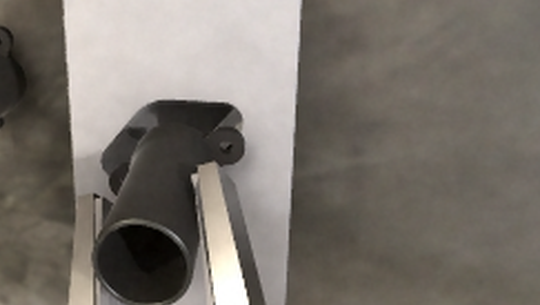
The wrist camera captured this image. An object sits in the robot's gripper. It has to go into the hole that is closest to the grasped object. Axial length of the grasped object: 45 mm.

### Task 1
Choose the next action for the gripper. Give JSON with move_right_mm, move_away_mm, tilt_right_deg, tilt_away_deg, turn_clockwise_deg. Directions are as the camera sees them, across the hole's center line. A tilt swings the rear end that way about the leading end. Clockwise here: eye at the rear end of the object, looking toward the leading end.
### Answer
{"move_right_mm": -3.6, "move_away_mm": -4.5, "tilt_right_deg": 0, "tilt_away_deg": 0, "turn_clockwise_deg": 0}

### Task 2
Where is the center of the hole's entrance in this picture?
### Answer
(169, 142)

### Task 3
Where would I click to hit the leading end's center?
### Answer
(176, 161)

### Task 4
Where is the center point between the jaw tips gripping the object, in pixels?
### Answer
(157, 194)

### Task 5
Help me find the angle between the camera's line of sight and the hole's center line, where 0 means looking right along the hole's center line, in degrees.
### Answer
28.0

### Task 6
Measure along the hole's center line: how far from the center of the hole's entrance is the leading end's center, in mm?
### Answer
0.5 mm

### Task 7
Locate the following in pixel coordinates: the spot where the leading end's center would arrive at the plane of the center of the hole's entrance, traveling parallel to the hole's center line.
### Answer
(176, 160)
